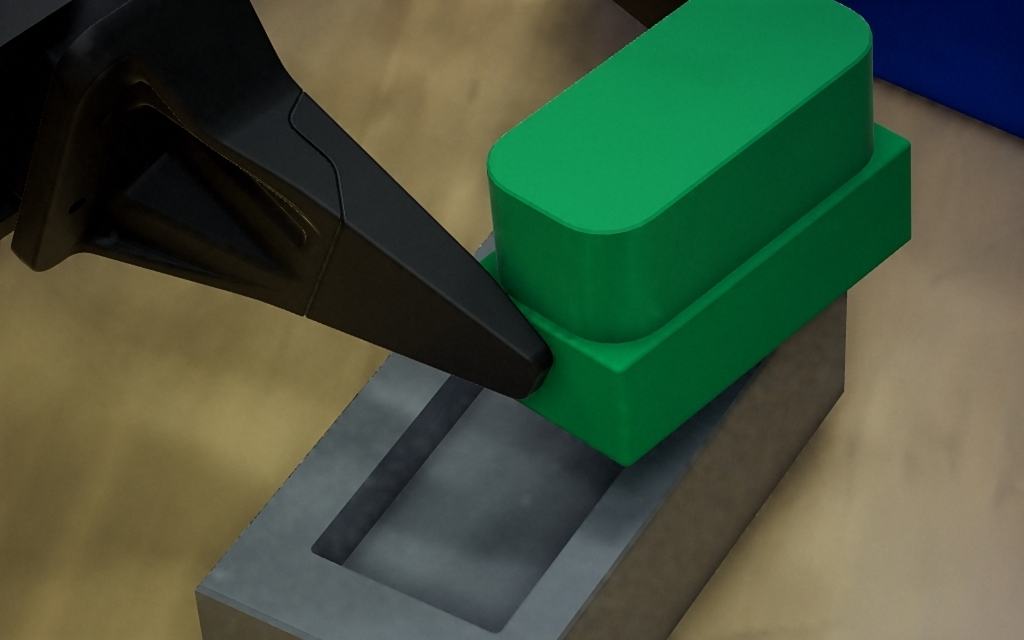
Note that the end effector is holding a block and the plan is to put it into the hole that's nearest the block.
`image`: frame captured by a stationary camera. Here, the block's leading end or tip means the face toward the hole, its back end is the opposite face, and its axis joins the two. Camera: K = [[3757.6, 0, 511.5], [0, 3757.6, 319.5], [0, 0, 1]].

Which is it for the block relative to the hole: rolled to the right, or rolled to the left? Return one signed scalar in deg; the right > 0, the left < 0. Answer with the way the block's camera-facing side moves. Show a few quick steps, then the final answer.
Across its leading end, its midline runs from (615, 258) to (774, 350)
Matched to the hole, that would run from (602, 272) to (788, 336)
So it's rolled about 13° to the left
Answer: -13

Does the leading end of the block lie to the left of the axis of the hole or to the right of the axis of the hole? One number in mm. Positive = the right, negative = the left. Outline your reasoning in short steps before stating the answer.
Leading end at (694, 303), hole at (516, 445)
Gap along the axis ≈ 15.1 mm
Pushed straight in, it lands at (695, 373)
Its miss has a component of 181.0 px to the right
Scale that way ≈ 6.74 px/mm
Offset = 181.0 / 6.74 = 26.9 mm
Answer: +26.9

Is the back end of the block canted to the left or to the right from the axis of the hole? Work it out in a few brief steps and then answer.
Leading end at (694, 303)
30 mm back along its center line: (684, 147)
If it were straight, that would be at (692, 156)
The difference has a component of 7.0 px to the left
At about 7.09 px/mm, that's 7.0 / 7.09 = 1.0 mm
Its back end leans asin(1.0 / 30) = 2° that way, so its leading end points to the right
Answer: left

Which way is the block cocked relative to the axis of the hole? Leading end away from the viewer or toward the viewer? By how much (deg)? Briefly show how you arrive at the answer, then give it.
If it were straight, the block would be seen about 44° from end-on
It's seen about 47° from end-on
Its back end leans 47 - 44 = 3° away from the viewer, so its leading end points toward the viewer
Answer: toward, 3°

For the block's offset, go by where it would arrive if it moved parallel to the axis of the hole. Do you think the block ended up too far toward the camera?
No

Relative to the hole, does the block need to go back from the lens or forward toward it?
Forward toward the lens, 13.1 mm.
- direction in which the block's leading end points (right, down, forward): [0.08, 0.73, 0.68]
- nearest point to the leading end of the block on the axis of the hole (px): (512, 376)
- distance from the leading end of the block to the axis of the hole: 29.9 mm
